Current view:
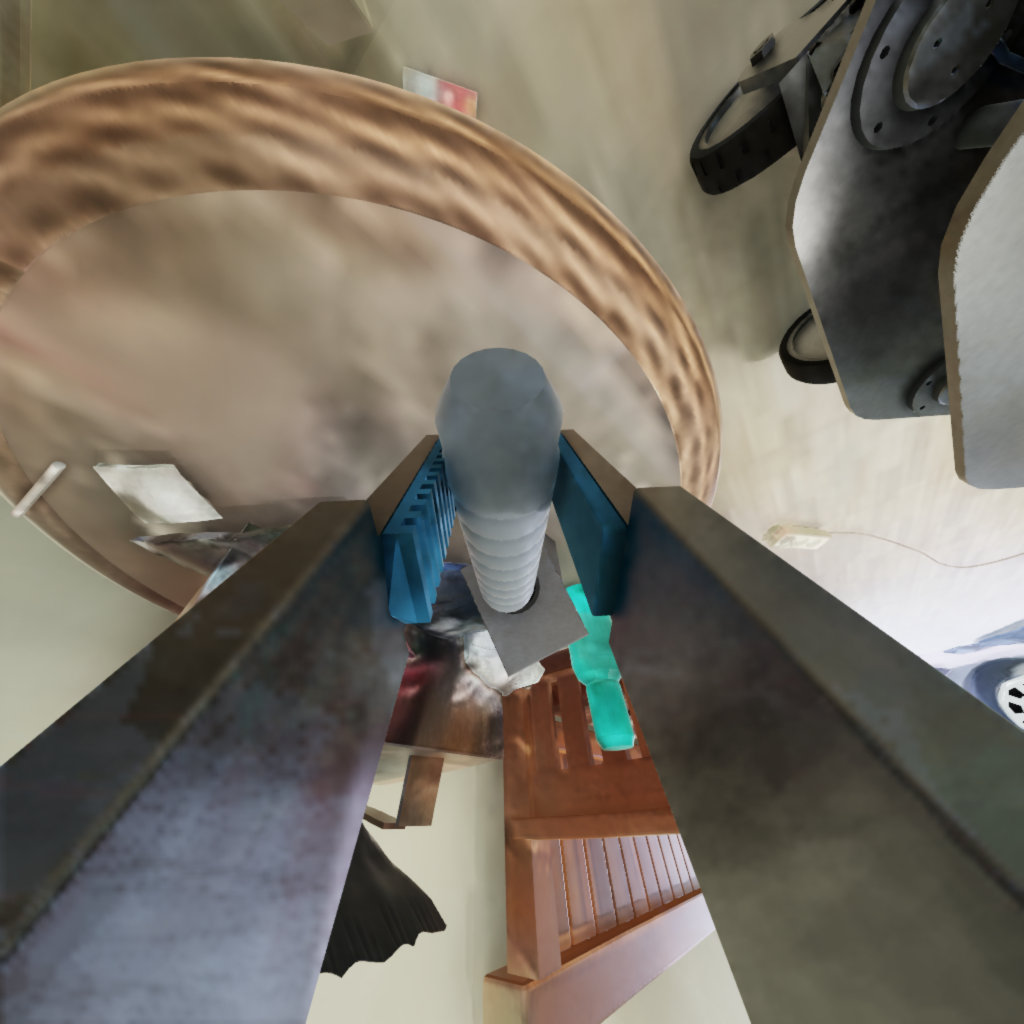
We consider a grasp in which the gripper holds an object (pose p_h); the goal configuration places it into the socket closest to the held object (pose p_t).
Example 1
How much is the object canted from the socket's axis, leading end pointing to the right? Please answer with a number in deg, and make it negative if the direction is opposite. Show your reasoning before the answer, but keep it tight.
Leading end at [507, 586]
50 mm back along its center line: [505, 545]
If it were straight, that would be at [502, 588]
The difference has a component of 1.9 px to the right
At about 2.89 px/mm, that's 1.9 / 2.89 = 0.7 mm
Its rear end leans asin(0.7 / 50) = 1° that way, so its leading end points to the left
Answer: -1
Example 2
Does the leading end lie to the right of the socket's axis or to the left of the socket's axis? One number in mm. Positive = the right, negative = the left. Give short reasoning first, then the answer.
Leading end at [507, 586], socket at [513, 586]
Gap along the axis ≈ 7.7 mm
Pushed straight in, it lands at [507, 586]
Its miss has a component of 5.4 px to the left
Scale that way ≈ 1.95 px/mm
Offset = 5.4 / 1.95 = 2.8 mm
Answer: -2.8
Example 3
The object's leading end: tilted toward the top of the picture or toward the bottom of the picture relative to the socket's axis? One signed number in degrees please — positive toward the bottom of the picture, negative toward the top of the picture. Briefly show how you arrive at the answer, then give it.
Leading end at [507, 586]
50 mm back along its center line: [505, 545]
If it were straight, that would be at [502, 588]
The difference has a component of 43.2 px toward the top of the picture
At about 2.93 px/mm, that's 43.2 / 2.93 = 14.7 mm
Its rear end leans asin(14.7 / 50) = 17° that way, so its leading end points toward the bottom of the picture
Answer: 17
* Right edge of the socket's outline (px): [539, 586]
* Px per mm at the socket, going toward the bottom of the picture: 2.0
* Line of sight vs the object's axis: 17°
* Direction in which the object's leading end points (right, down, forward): [0.00, 0.50, 0.87]
